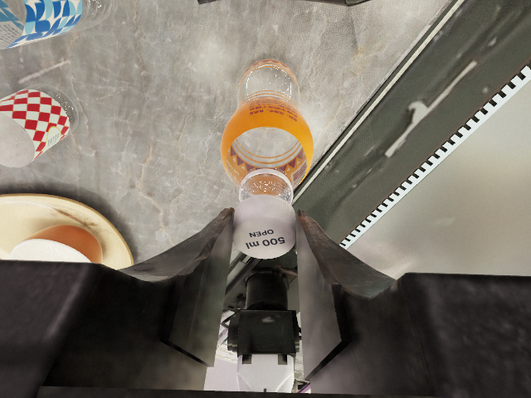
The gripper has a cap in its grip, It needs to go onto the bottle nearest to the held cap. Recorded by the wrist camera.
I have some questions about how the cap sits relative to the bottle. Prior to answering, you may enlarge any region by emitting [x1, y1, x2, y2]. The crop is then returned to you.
[220, 160, 320, 260]
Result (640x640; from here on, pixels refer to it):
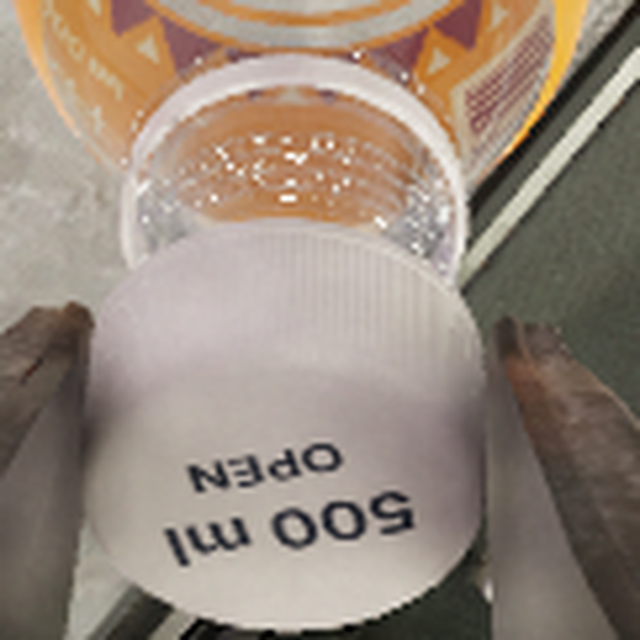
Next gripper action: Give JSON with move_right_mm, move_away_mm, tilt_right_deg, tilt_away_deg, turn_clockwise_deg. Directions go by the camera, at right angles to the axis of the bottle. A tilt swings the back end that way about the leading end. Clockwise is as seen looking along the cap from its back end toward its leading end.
{"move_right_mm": -0.1, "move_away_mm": 0.2, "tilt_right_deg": 0, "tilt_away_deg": -4, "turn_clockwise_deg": 0}
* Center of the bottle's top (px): x=286, y=320
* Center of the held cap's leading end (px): x=286, y=371
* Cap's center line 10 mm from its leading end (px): x=282, y=465
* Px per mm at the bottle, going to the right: 12.6
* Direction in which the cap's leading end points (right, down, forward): [0.02, -0.64, 0.77]
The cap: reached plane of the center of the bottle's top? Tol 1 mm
No
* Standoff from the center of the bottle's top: 6.6 mm
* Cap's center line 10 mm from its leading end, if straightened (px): x=283, y=458
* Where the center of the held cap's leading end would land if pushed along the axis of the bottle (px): x=287, y=318
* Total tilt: 4 degrees
